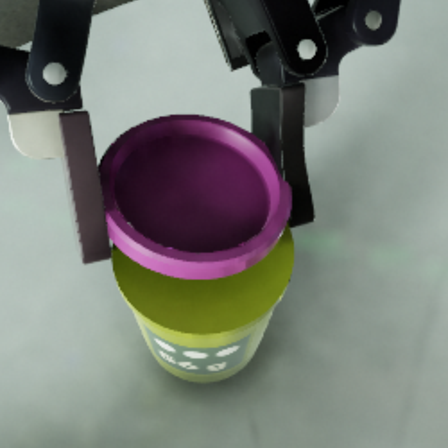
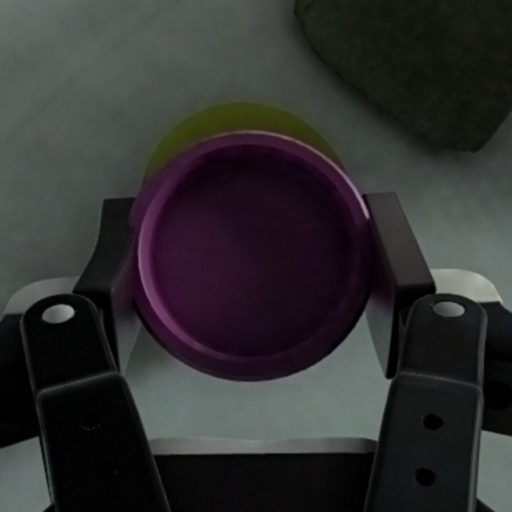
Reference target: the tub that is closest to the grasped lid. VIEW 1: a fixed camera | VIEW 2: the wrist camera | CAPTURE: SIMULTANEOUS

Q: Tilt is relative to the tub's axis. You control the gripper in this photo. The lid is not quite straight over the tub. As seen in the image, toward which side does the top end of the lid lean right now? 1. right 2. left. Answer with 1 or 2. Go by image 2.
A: 2
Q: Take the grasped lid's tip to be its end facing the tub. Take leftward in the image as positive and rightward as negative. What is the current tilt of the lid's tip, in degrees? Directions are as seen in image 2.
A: -10°
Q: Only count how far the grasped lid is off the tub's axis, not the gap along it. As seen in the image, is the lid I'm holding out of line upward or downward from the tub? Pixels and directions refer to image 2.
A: downward
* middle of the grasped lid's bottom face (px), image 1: [191, 195]
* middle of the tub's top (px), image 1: [201, 246]
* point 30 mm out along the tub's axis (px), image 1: [195, 174]
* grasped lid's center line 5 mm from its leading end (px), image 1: [193, 183]
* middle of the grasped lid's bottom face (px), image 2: [250, 256]
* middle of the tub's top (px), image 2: [249, 204]
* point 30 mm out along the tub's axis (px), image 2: [280, 161]
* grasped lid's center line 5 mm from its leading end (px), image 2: [250, 251]
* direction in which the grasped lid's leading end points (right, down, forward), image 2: [-0.02, 0.25, 0.97]
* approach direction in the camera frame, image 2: [-0.19, 0.26, 0.95]
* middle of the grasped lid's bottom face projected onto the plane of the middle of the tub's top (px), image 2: [245, 260]
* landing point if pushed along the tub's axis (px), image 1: [192, 207]
